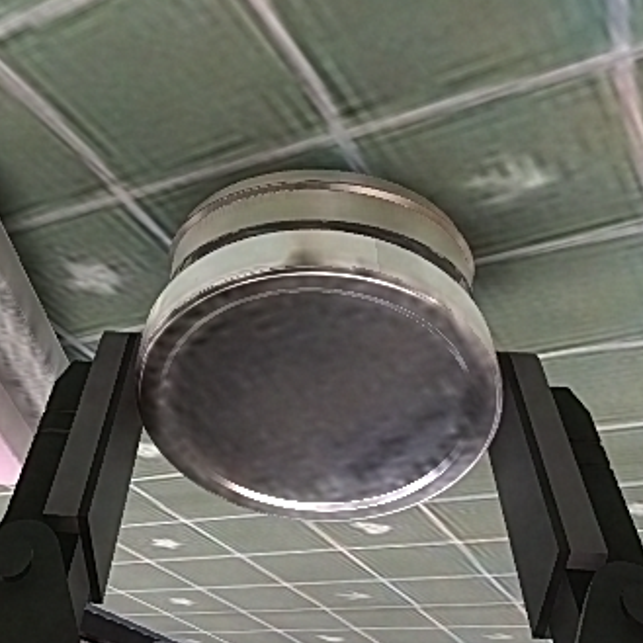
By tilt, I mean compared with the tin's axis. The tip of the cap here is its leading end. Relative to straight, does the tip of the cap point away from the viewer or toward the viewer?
away
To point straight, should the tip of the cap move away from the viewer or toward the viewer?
toward
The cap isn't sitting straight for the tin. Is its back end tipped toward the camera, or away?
Toward
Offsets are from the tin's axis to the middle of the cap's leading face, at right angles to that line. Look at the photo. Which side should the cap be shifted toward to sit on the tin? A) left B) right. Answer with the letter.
B
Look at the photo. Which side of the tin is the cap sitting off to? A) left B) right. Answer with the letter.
A
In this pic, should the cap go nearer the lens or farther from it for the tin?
Farther
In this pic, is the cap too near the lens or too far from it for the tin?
Too near
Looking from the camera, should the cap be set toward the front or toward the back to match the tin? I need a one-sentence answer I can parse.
It should be set toward the back.
